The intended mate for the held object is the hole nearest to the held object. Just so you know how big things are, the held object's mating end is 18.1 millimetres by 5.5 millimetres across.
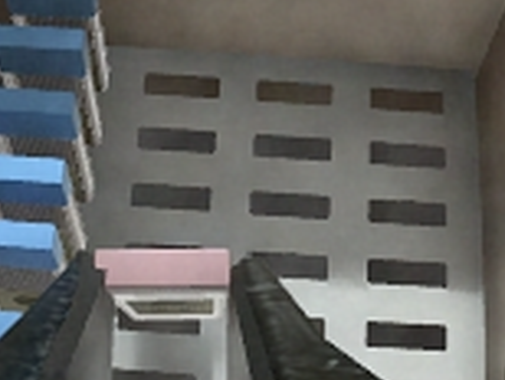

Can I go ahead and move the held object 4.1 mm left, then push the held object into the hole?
No. Tilt the held object's top 13° away from the camera, pivoting on its bottom. Turn it 5° clockwise, as seen from its top. Then make that move, and slide it straight in.
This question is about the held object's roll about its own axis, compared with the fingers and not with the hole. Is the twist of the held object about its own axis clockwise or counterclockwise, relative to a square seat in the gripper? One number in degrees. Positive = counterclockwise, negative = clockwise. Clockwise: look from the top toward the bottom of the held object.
1
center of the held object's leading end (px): (177, 306)
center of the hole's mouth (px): (158, 319)
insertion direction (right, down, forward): [0.05, 0.44, 0.90]
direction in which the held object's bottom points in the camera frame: [0.06, 0.22, 0.97]
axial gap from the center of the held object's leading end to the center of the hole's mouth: 8.1 mm
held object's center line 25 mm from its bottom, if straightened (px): (174, 264)
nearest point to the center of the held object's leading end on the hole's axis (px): (157, 308)
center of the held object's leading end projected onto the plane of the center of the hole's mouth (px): (178, 318)
